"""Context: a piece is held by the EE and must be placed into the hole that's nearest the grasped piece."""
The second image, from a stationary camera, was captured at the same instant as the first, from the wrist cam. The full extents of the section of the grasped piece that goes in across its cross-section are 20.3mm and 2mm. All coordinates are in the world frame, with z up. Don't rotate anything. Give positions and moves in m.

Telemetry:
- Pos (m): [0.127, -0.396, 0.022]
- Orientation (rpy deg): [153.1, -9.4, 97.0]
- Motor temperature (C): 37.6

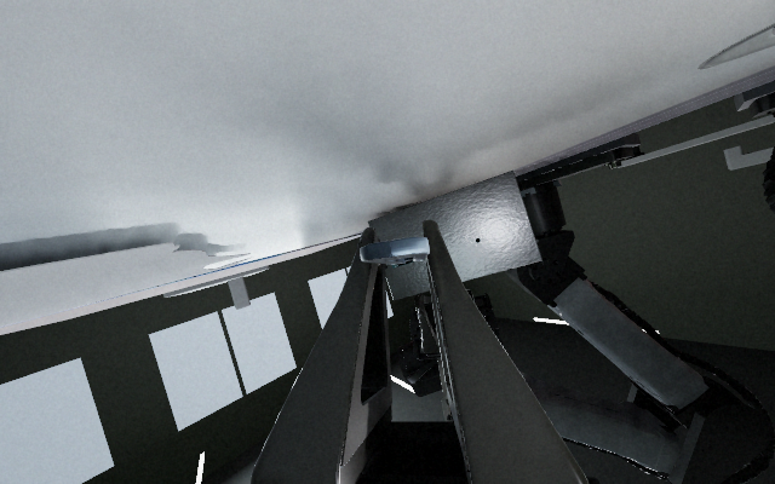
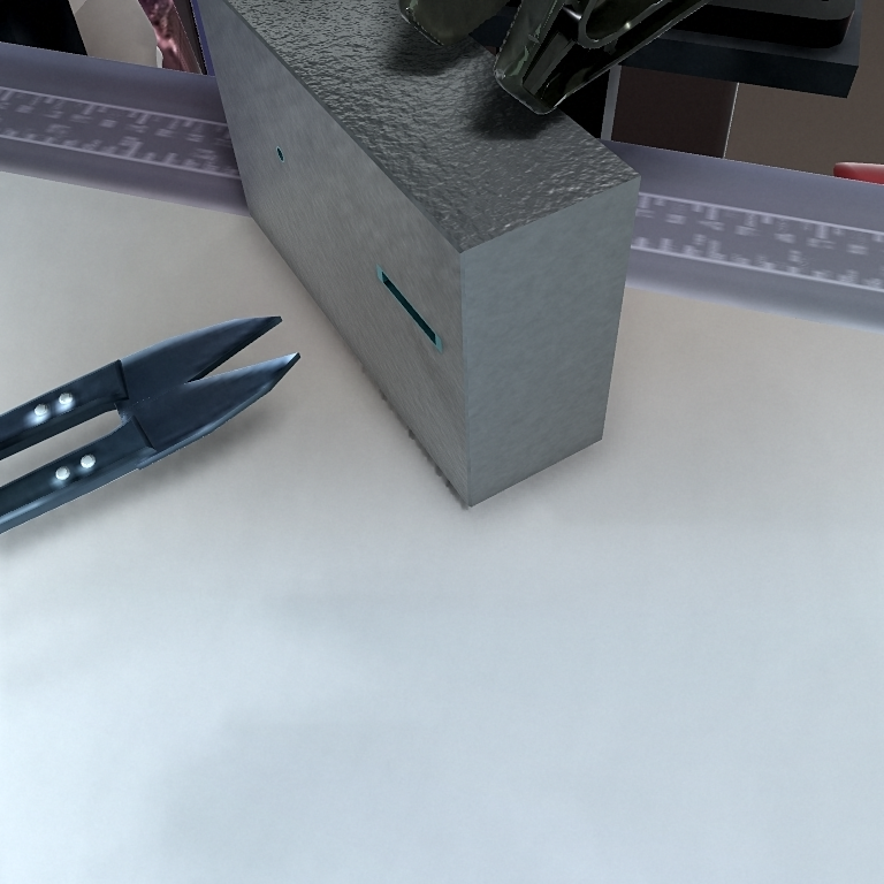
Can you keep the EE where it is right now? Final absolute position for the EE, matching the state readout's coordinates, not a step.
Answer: [0.127, -0.396, 0.022]
